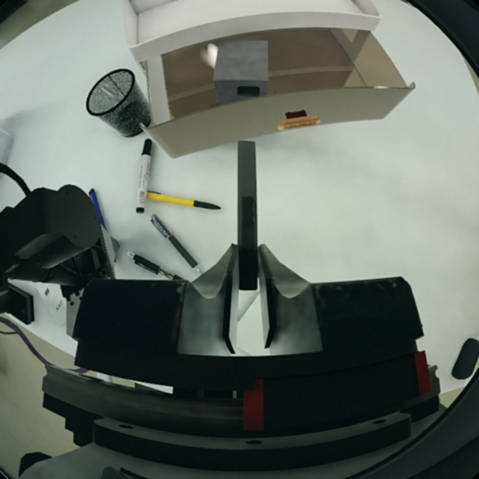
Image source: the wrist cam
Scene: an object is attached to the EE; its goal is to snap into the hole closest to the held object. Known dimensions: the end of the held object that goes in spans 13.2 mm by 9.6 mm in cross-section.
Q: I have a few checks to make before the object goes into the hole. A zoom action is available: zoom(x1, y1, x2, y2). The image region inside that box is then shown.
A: zoom(150, 50, 310, 210)
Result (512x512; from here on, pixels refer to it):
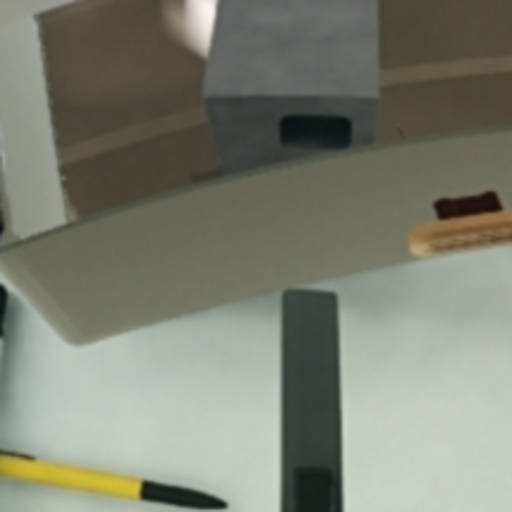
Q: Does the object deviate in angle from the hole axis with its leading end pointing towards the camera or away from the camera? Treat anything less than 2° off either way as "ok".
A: away
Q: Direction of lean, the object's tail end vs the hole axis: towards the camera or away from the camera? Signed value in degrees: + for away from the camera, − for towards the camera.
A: -4.7
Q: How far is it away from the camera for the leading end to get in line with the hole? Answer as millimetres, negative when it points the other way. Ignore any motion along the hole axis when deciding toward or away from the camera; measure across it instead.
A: -9.5
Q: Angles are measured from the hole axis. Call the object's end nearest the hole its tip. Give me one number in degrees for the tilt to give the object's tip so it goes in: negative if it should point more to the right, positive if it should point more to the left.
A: -3.0°
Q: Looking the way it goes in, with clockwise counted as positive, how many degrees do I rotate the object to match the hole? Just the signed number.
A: -6.6
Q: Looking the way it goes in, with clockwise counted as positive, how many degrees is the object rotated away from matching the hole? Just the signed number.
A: +6.6
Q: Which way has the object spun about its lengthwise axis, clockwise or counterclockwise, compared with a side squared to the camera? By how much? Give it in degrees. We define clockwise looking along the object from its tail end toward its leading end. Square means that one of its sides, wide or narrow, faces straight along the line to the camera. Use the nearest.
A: 5.5° clockwise
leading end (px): [308, 296]
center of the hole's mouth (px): [315, 132]
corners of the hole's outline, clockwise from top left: [277, 115], [352, 116], [350, 149], [281, 148]
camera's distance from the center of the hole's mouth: 18.9 cm
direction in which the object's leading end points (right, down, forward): [0.00, -0.99, 0.11]
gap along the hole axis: 41.8 mm
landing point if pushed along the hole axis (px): [315, 154]
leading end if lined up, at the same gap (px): [308, 277]
